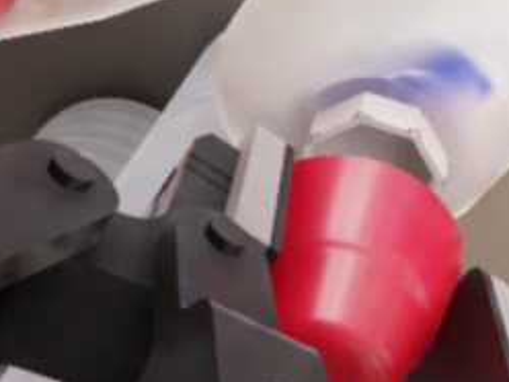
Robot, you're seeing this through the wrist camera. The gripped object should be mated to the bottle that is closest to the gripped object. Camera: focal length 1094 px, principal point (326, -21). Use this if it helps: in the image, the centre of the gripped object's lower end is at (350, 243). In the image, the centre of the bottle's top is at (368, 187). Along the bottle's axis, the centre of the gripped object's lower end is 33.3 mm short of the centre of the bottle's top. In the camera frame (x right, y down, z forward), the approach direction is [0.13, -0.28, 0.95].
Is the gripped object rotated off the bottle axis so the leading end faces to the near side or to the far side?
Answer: Near side
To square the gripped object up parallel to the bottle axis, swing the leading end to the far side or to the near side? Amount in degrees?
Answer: Far side, 11°
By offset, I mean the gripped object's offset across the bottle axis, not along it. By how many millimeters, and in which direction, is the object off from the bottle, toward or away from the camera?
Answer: 8 mm toward the camera
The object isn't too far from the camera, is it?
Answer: No, it isn't.
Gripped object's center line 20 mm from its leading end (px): (329, 339)
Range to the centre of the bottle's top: 20.7 cm
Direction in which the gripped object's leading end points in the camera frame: [0.16, -0.46, 0.87]
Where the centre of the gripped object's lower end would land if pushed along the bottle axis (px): (369, 150)
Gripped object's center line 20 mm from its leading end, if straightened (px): (334, 317)
